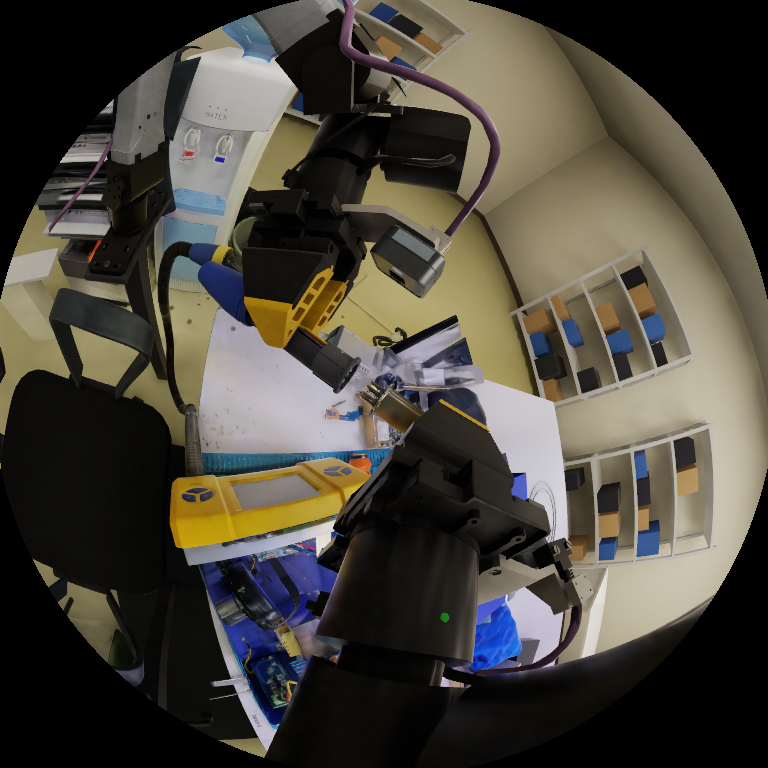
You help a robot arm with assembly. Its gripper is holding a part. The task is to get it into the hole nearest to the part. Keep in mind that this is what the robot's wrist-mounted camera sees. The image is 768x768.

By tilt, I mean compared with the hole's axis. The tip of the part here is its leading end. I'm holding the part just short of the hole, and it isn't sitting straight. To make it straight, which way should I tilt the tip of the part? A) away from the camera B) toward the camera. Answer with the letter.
B
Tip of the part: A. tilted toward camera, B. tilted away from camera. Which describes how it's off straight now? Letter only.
B
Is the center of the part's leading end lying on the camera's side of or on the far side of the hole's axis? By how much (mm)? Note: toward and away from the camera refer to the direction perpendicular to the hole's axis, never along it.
Can't tell exactly from this view: probably between 14.0 mm to the camera's side and 5.0 mm to the far side. A closer look or another angle would help.
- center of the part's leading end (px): [366, 388]
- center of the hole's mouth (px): [348, 376]
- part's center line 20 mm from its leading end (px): [389, 405]
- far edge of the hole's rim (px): [350, 377]
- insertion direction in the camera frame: [-0.81, -0.58, 0.03]
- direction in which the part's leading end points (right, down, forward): [-0.80, -0.58, 0.13]
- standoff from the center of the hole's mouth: 14.7 mm
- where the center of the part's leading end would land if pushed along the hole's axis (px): [349, 376]
